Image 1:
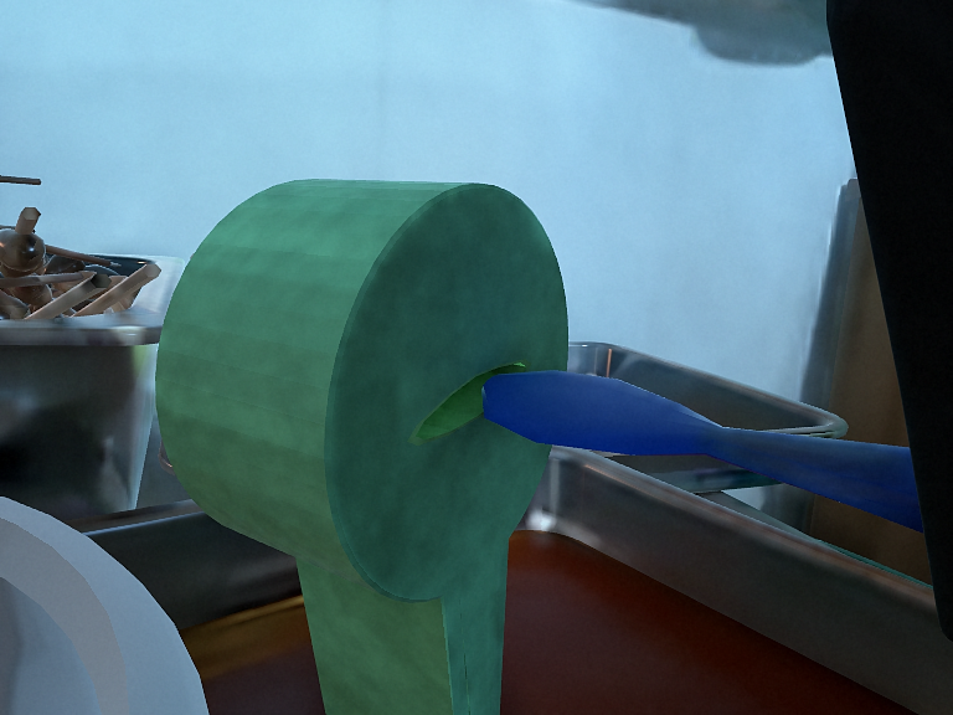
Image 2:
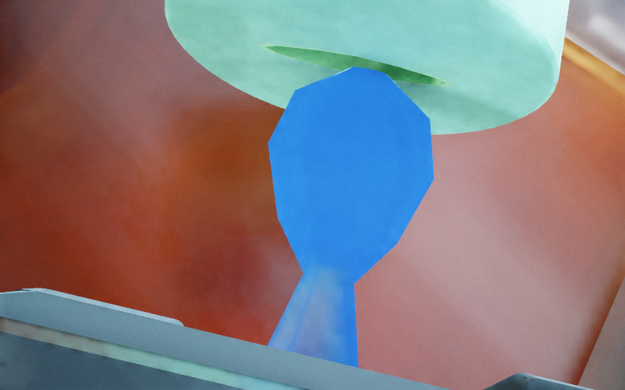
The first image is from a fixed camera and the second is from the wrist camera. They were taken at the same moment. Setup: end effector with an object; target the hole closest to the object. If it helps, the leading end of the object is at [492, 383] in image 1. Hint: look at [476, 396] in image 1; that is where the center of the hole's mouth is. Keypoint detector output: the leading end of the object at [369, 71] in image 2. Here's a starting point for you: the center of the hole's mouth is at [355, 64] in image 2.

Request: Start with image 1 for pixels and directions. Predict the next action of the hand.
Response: Swing the object's back end 2 degrees up in the image, pivoting on its leading end. Shift the object 3.0 mm down in the image and 2.1 mm towards the camera. Then slide it straight in.
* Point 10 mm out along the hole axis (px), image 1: [521, 406]
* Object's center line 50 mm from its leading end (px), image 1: [758, 450]
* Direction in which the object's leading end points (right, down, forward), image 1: [-0.83, -0.19, 0.52]
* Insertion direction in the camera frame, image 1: [-0.83, -0.15, 0.53]
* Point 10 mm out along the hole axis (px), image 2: [345, 109]
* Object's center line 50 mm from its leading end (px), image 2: [317, 313]
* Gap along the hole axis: 1.7 mm
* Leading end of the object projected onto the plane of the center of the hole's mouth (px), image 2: [371, 64]
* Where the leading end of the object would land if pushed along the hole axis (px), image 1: [485, 382]
